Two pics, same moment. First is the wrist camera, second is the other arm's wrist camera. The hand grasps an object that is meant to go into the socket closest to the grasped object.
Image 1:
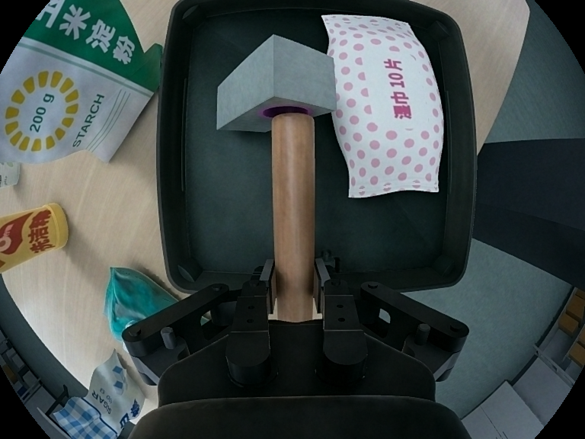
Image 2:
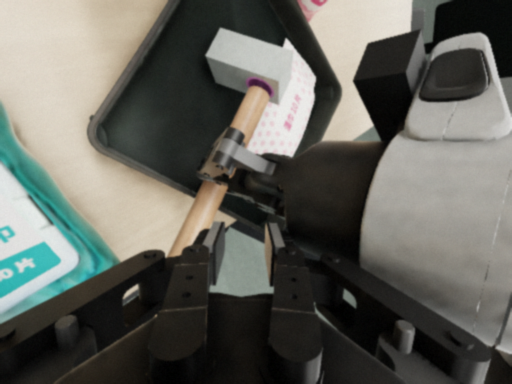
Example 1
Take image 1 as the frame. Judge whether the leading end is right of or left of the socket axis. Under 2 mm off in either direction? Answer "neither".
right
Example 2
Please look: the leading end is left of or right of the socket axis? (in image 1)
right
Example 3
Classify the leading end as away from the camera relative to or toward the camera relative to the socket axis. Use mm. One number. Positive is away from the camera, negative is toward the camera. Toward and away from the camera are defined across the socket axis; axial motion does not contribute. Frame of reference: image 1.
2.9
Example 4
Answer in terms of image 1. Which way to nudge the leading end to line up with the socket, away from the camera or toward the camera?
toward
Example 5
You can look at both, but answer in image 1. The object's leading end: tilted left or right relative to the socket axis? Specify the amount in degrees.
right, 1°
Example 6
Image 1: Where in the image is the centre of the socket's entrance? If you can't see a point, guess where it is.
(285, 112)
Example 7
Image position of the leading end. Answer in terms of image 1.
(292, 117)
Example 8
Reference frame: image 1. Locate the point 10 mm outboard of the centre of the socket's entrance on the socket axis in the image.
(285, 128)
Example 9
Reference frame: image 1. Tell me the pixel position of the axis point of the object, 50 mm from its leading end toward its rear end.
(293, 200)
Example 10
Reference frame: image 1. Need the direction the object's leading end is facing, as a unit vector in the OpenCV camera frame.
[-0.01, -0.98, -0.18]
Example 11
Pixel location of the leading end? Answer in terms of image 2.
(259, 93)
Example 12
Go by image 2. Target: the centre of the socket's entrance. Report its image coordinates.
(259, 88)
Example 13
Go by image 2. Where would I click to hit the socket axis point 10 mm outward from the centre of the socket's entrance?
(256, 96)
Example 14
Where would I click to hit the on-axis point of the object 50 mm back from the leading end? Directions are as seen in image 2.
(240, 132)
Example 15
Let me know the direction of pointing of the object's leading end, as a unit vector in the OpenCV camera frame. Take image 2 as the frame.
[0.40, -0.90, 0.17]
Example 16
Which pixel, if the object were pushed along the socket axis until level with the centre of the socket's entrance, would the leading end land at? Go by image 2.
(260, 91)
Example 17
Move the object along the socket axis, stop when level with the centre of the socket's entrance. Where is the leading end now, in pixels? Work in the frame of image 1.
(292, 113)
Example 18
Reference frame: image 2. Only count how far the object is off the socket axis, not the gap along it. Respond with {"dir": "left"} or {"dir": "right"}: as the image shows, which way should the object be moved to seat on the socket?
{"dir": "left"}
